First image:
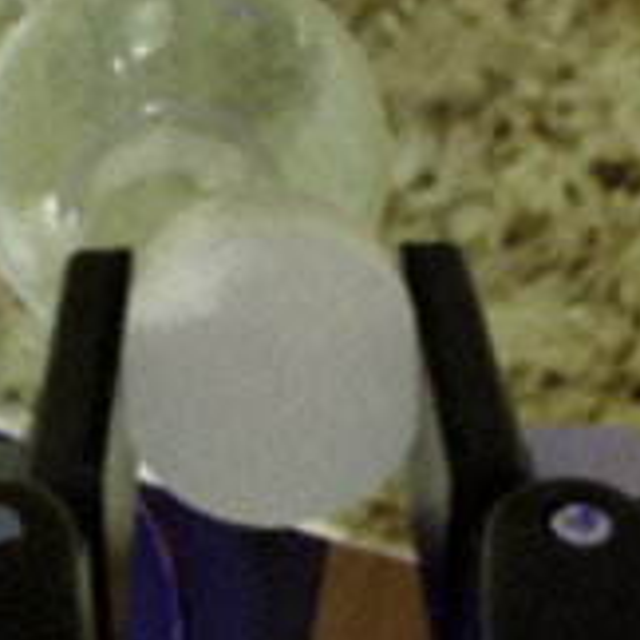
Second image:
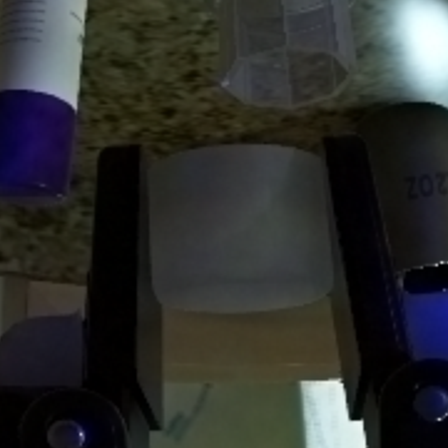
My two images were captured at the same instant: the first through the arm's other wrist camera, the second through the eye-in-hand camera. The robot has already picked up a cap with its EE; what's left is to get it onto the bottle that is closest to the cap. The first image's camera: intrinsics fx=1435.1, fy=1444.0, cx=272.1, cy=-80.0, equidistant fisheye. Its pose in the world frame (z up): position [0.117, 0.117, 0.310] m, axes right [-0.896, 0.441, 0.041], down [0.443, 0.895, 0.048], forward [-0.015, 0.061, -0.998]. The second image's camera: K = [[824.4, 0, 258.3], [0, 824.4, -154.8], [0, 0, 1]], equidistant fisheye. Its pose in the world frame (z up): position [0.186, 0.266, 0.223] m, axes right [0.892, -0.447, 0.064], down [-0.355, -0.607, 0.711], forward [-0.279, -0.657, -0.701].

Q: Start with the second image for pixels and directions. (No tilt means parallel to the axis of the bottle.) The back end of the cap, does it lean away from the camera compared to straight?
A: Yes
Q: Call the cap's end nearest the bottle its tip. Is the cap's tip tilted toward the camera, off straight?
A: Yes.
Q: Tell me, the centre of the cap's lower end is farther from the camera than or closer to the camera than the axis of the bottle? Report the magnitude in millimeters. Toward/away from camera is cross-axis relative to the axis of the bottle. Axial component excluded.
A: closer, 2.7 mm
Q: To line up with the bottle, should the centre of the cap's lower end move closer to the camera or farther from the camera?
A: farther
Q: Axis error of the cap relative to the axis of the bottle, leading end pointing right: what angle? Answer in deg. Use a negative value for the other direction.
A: 0
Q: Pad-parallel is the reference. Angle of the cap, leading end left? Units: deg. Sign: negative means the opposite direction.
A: -1
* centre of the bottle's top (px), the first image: [171, 252]
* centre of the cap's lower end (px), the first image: [265, 325]
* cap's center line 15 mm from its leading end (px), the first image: [271, 375]
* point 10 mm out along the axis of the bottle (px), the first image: [168, 279]
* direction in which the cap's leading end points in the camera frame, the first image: [-0.05, -0.02, 1.00]
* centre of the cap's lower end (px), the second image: [236, 176]
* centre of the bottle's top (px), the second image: [289, 79]
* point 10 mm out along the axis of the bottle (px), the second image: [295, 133]
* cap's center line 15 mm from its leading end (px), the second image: [242, 270]
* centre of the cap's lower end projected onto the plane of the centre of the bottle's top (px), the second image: [231, 75]
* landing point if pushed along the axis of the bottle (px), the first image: [259, 273]
